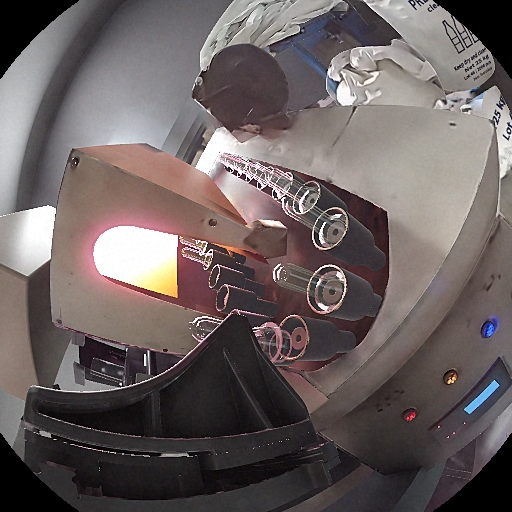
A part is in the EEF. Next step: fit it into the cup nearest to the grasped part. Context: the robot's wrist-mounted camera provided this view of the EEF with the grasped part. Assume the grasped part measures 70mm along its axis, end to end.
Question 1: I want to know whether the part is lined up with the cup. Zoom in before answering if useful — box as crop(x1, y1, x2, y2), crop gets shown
crop(170, 230, 380, 440)
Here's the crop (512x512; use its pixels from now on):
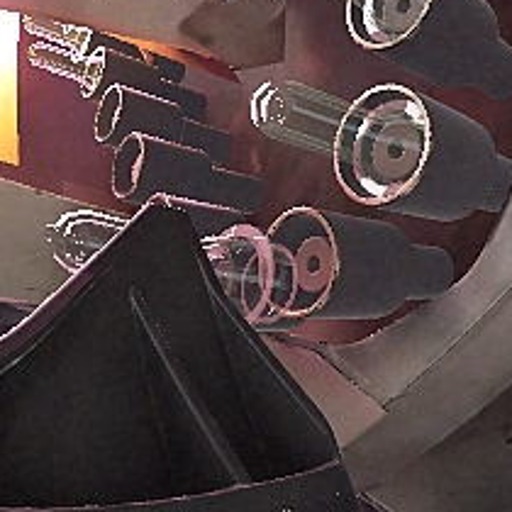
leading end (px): [267, 283]
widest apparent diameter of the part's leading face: 82 px
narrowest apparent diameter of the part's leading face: 56 px
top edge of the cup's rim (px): [299, 213]
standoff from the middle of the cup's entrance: 18.7 mm
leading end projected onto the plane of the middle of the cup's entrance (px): [311, 286]
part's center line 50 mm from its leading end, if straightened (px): [115, 265]
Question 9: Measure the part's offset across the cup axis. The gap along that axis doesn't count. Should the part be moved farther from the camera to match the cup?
Yes
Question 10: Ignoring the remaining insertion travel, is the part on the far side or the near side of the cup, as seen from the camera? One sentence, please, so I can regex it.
It is on the near side.
